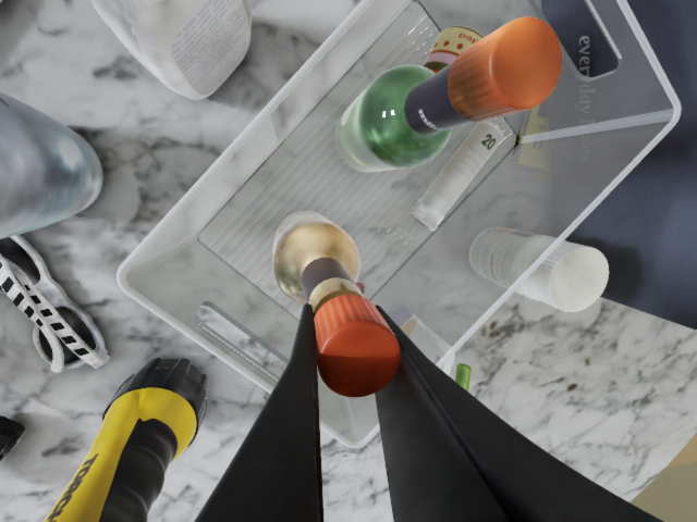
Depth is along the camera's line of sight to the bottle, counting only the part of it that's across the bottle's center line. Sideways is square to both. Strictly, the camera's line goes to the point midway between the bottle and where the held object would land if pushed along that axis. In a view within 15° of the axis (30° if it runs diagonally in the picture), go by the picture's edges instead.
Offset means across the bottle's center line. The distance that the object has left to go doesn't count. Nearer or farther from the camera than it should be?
farther
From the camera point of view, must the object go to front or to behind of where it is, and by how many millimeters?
To front, 2.2 mm
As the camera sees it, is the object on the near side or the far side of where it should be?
the far side
